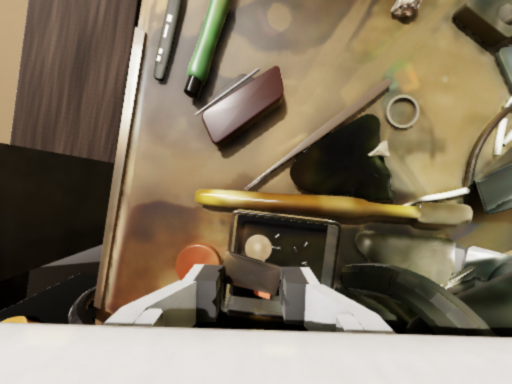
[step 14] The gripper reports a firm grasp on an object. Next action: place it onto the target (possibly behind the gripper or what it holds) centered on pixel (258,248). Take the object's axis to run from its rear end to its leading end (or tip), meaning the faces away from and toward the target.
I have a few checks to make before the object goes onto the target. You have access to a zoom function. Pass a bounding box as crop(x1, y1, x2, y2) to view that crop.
crop(210, 220, 310, 320)
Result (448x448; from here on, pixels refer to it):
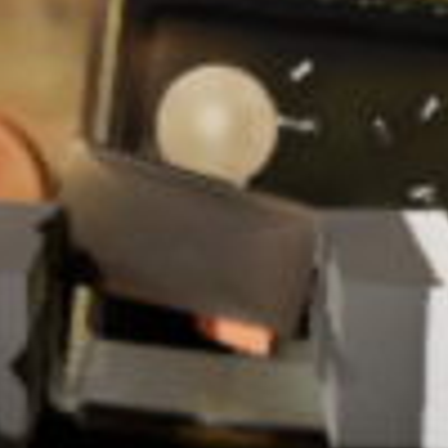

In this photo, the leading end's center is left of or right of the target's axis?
left

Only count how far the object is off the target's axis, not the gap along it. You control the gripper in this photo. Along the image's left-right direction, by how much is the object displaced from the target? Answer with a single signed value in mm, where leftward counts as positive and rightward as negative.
+3.8 mm
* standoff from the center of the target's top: 33.4 mm

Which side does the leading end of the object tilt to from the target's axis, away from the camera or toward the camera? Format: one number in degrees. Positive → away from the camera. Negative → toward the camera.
-1
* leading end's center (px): (187, 232)
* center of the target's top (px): (217, 127)
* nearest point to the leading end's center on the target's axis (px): (219, 234)
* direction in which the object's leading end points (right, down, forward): [0.00, -0.04, 1.00]
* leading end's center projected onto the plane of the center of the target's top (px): (193, 126)
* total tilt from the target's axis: 1 degree
